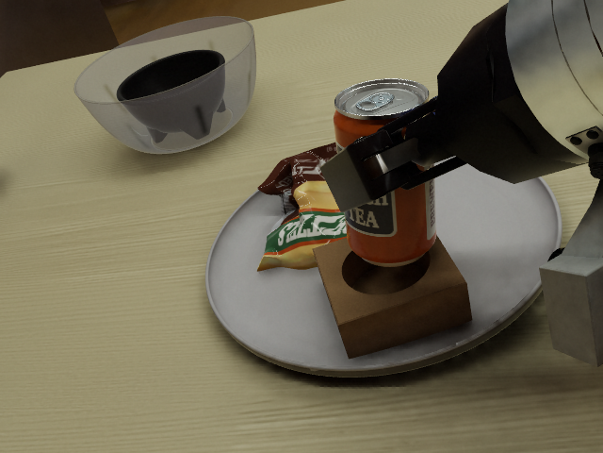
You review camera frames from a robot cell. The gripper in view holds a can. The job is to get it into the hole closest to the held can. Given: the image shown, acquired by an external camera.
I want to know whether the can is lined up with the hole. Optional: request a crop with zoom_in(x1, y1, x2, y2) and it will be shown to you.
zoom_in(230, 0, 520, 290)
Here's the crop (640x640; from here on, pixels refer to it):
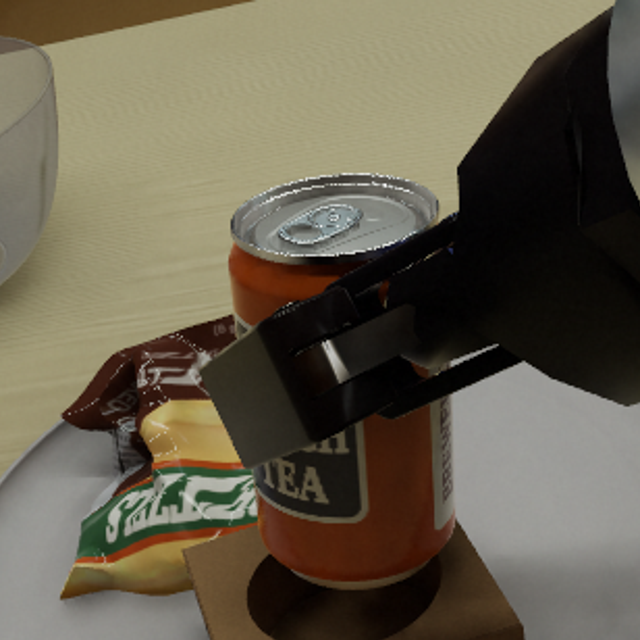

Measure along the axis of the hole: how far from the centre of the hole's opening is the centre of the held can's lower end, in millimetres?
6 mm

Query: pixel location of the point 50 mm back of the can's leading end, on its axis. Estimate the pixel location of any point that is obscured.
(347, 397)

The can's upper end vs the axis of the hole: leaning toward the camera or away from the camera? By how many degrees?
Away, 3°

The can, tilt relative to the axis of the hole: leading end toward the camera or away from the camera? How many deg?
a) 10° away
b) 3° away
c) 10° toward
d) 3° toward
d

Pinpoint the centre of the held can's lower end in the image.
(358, 544)

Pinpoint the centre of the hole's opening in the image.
(342, 582)

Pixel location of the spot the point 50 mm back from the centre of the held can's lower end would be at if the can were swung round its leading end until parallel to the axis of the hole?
(327, 406)

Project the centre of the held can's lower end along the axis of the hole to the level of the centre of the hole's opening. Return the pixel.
(361, 560)

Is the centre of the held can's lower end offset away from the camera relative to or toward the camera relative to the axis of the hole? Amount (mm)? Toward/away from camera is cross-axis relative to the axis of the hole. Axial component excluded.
Away, 8 mm

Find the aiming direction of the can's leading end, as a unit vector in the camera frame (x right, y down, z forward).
[0.13, 0.83, 0.54]

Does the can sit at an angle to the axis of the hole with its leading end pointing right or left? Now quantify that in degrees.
Left, 7°

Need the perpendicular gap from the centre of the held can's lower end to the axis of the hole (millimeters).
11 mm
